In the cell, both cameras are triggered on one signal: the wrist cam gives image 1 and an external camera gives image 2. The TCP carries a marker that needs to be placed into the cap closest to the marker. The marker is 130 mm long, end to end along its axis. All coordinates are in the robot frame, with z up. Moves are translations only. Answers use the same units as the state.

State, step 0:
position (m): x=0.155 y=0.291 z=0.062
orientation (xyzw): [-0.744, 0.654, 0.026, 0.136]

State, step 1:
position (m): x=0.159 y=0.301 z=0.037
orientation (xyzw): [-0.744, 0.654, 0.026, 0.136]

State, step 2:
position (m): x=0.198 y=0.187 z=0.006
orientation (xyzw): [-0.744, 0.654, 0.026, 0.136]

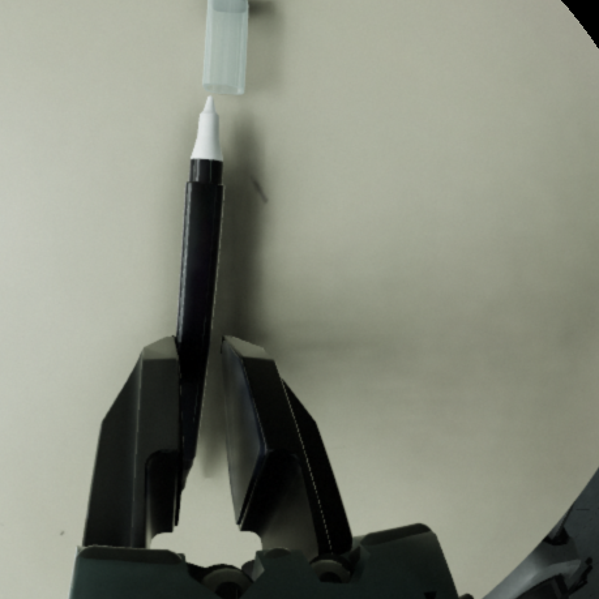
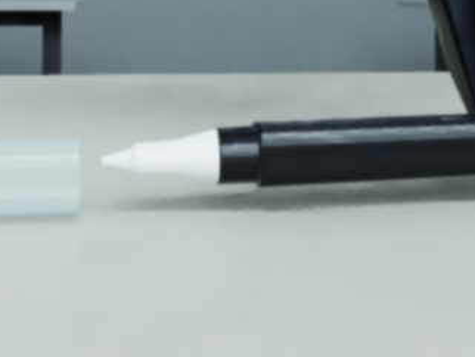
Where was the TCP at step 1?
x=0.159 y=0.301 z=0.037

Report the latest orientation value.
[-0.744, 0.654, 0.026, 0.136]
